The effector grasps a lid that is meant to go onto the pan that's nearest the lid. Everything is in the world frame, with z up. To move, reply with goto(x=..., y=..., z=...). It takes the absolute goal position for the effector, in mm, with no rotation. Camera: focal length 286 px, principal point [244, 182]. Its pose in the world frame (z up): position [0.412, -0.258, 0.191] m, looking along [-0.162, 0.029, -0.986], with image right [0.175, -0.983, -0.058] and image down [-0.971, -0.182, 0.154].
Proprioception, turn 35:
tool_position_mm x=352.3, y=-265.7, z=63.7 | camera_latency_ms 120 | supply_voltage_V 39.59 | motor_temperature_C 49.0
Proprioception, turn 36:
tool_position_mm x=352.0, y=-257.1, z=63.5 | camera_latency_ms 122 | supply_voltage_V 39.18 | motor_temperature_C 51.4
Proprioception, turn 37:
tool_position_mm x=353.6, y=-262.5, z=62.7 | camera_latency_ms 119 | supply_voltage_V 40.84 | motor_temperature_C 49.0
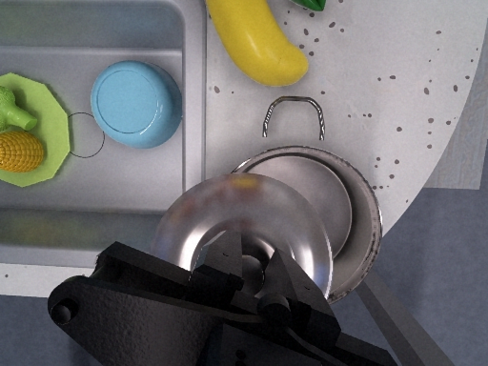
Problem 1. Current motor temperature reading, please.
49.0 C
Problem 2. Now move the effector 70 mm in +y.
goto(x=353.6, y=-192.5, z=62.7)
